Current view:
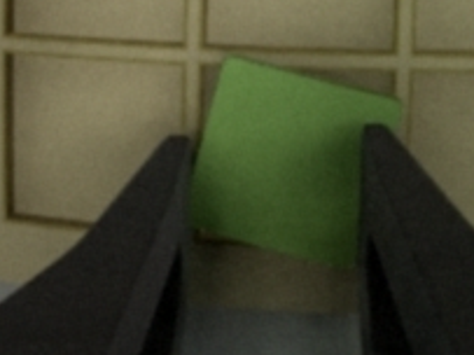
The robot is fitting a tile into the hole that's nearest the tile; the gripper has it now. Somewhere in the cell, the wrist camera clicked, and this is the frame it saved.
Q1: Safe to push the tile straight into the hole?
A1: Not yet. Twist the tile 13° counterclockwise, as seen from its tail end. Then push it straight in.
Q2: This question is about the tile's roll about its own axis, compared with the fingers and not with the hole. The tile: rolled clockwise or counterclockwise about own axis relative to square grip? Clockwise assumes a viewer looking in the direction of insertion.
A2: clockwise
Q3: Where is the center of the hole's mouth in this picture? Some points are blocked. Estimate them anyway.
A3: (294, 159)
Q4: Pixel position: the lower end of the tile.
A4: (291, 159)
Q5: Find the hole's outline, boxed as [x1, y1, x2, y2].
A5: [197, 65, 394, 248]
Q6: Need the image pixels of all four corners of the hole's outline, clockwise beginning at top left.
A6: (201, 65), (394, 72), (384, 248), (197, 239)
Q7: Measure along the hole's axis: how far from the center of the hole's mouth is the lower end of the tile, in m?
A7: Unclear when looking along the axis: probably 0.0000 to 0.0090 m. A side view would settle it.
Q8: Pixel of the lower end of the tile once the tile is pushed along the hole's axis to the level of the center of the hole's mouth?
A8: (291, 157)
